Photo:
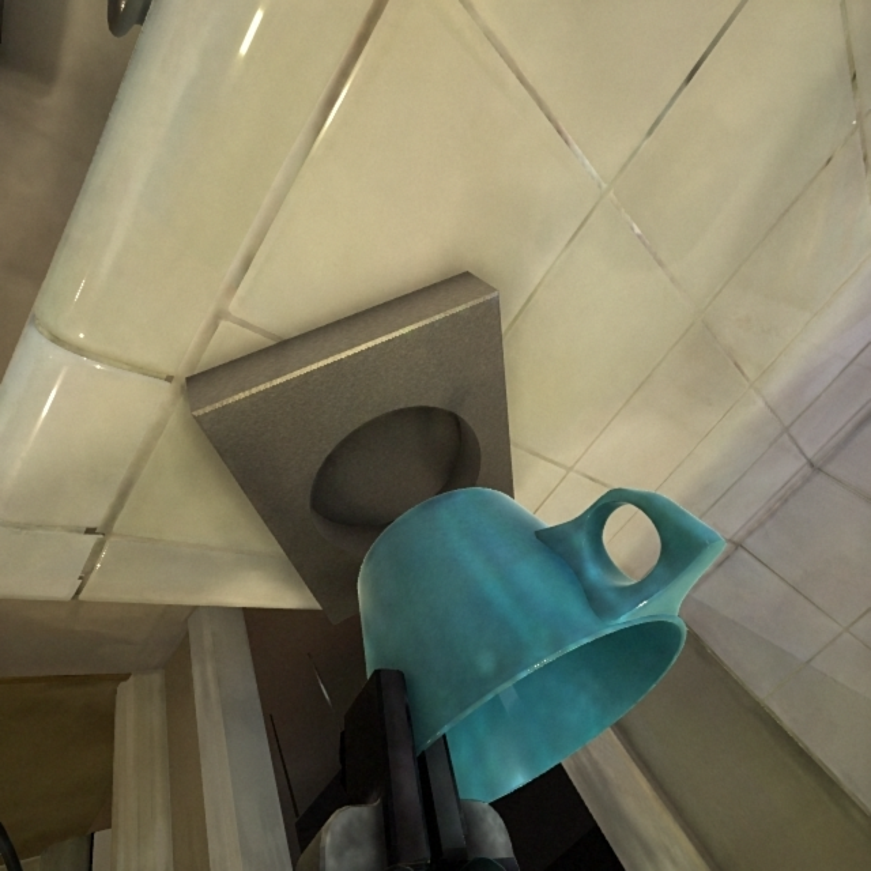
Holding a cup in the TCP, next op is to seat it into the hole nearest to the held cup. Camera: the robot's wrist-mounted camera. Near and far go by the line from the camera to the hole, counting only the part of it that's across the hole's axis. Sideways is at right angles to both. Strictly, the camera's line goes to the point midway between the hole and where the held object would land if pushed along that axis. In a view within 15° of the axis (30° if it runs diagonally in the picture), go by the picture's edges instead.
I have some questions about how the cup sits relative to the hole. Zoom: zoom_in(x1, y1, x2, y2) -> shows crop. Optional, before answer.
zoom_in(220, 270, 760, 810)
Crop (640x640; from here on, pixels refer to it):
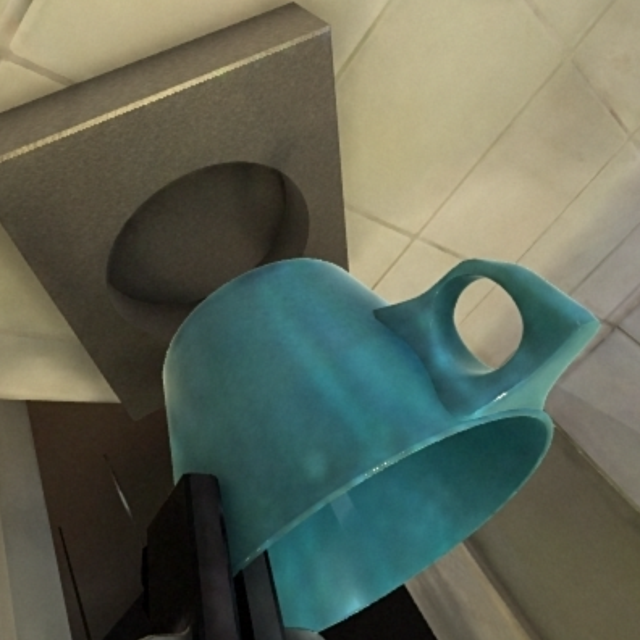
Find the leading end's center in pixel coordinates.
(265, 337)
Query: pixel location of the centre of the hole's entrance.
(216, 256)
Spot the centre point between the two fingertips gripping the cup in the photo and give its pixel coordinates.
(199, 496)
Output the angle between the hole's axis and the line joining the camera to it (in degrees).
48
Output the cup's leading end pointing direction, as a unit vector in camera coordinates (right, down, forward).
[-0.42, -0.56, 0.71]
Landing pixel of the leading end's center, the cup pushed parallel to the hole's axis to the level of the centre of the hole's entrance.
(220, 265)
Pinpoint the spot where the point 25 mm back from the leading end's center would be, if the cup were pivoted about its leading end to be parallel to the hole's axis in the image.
(306, 402)
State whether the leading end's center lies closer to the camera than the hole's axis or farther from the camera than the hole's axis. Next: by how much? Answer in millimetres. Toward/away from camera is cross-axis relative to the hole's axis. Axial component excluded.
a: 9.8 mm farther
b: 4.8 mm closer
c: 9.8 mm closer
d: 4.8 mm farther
d
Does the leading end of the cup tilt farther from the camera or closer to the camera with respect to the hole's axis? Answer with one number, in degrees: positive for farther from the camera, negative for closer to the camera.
1
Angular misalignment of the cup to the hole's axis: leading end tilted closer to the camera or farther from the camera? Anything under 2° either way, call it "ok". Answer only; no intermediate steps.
ok
